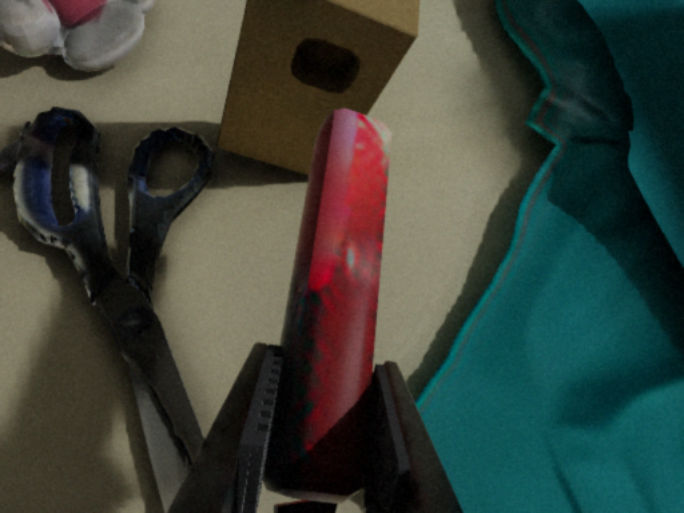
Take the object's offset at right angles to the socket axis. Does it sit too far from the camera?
No.
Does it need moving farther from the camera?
Yes.
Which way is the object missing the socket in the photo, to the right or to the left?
It's missing it to the right.
